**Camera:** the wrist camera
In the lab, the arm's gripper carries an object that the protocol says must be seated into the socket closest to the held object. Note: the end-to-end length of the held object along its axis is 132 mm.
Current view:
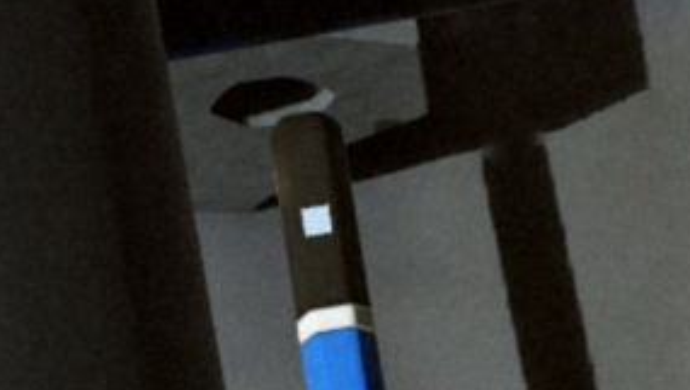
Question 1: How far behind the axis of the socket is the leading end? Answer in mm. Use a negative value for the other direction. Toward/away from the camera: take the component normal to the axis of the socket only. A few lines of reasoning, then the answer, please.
Leading end at (303, 118), socket at (272, 102)
Gap along the axis ≈ 2.9 mm
Pushed straight in, it lands at (299, 93)
Its miss has a component of 6.3 px toward the viewer
Scale that way ≈ 3.62 px/mm
Offset = 6.3 / 3.62 = 1.7 mm
Answer: -1.7
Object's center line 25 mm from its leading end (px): (337, 334)
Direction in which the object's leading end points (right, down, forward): [-0.18, -0.95, 0.24]
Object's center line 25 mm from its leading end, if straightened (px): (332, 336)
